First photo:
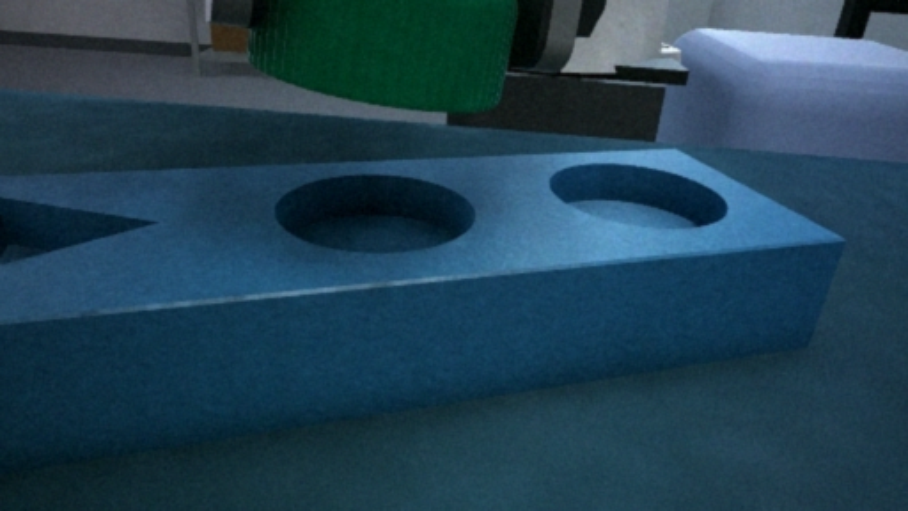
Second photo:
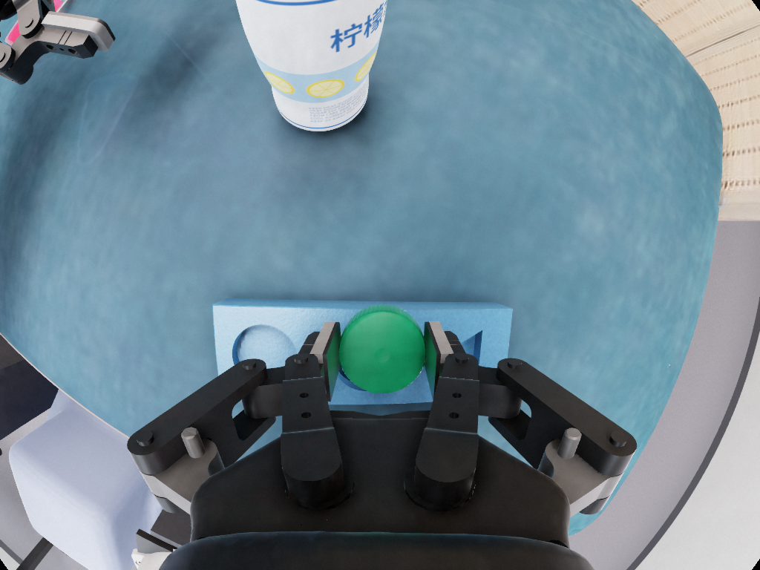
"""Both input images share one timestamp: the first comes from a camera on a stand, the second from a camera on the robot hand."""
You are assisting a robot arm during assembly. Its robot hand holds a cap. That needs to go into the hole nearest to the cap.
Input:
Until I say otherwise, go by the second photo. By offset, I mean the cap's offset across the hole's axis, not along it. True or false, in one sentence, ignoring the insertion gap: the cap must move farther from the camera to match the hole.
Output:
True, it must move farther from the camera.

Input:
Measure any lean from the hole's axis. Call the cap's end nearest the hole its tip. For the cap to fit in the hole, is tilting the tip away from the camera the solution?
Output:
No

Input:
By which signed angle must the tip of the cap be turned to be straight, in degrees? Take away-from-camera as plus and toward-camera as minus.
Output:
-2.9°

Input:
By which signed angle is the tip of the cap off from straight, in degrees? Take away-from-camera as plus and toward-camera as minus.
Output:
+2.9°

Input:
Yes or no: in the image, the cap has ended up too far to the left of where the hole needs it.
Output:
No

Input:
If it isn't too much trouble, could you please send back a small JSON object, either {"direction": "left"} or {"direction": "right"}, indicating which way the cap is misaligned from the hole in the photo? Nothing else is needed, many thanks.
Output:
{"direction": "right"}

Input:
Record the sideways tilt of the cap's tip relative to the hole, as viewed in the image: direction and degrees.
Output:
Right, 6.9°

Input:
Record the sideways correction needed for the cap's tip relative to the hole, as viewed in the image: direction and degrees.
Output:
Left, 6.9°

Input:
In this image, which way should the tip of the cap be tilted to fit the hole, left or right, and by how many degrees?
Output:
Left, 6.9 degrees
